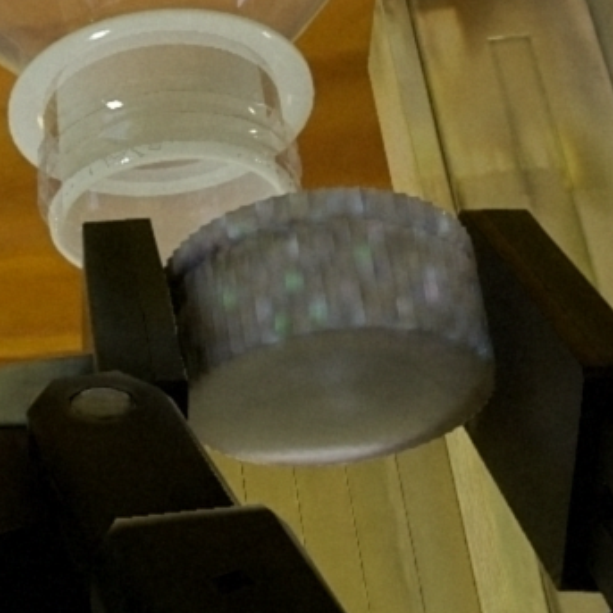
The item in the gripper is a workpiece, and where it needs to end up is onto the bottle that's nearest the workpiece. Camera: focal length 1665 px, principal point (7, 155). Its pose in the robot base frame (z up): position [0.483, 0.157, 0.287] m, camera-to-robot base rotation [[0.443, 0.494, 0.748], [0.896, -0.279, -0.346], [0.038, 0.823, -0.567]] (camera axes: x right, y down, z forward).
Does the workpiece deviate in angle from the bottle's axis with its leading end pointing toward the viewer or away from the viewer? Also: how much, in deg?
0 degrees
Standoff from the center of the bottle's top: 6.2 mm
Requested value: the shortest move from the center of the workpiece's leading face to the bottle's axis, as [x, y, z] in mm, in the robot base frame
[-5.5, -12.1, 0.0]
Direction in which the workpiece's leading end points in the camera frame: [-0.04, -0.82, 0.57]
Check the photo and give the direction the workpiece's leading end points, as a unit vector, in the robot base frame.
[0.01, 0.00, -1.00]
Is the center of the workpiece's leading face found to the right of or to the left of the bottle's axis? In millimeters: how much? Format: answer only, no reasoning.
Right, 13.1 mm
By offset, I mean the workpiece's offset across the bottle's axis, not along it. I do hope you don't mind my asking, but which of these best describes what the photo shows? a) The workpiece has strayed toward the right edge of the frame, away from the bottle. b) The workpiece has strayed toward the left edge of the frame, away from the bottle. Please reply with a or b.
a
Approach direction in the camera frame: [-0.04, -0.82, 0.57]
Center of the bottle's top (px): (173, 222)
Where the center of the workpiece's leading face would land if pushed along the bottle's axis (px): (305, 216)
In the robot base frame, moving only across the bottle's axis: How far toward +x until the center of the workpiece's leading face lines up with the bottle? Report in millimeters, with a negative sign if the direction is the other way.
-5.5
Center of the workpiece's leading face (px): (314, 269)
